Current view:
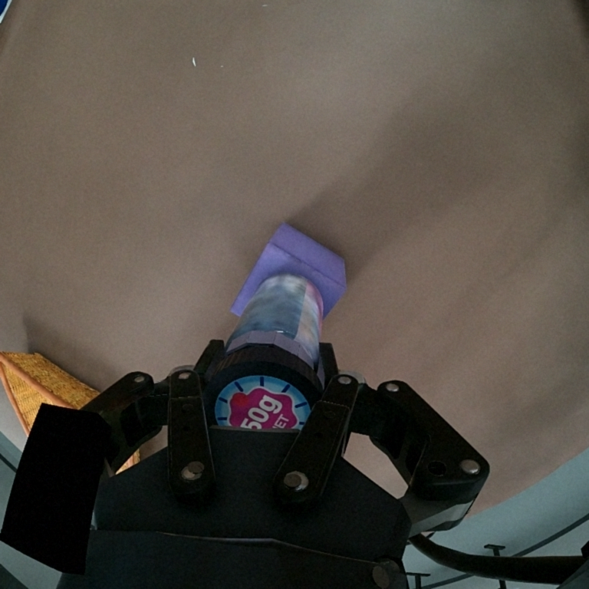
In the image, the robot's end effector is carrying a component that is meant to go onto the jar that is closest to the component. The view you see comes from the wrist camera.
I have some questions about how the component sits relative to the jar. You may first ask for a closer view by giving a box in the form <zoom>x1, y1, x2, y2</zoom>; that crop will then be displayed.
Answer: <zoom>150, 320, 330, 500</zoom>
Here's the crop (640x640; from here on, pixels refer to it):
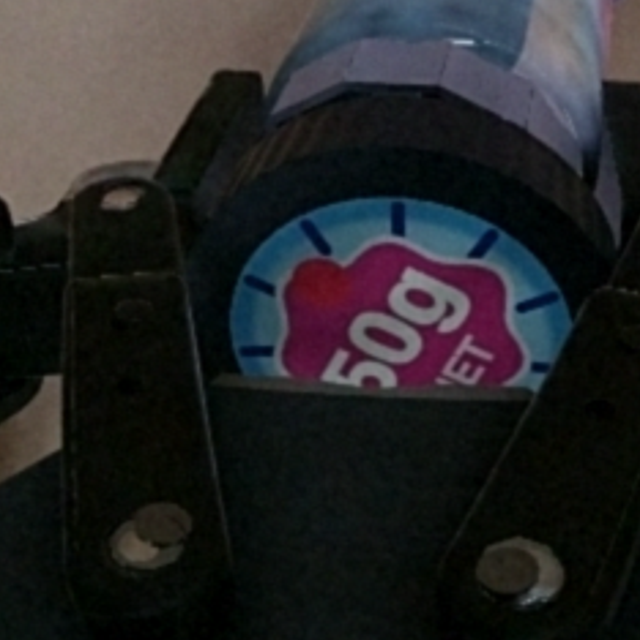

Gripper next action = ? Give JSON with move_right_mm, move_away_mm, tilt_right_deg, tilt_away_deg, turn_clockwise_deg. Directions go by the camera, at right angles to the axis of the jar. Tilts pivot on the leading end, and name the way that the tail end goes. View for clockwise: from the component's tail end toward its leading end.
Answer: {"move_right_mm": -2.3, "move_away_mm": 0.0, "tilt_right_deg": -3, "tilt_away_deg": 14, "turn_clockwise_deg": 0}
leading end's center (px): (409, 283)
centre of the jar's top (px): (409, 218)
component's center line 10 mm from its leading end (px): (401, 328)
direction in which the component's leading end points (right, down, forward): [0.01, -0.23, 0.97]
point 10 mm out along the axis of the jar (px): (393, 271)
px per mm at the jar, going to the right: 7.6
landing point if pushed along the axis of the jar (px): (426, 223)
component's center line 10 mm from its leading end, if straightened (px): (393, 342)
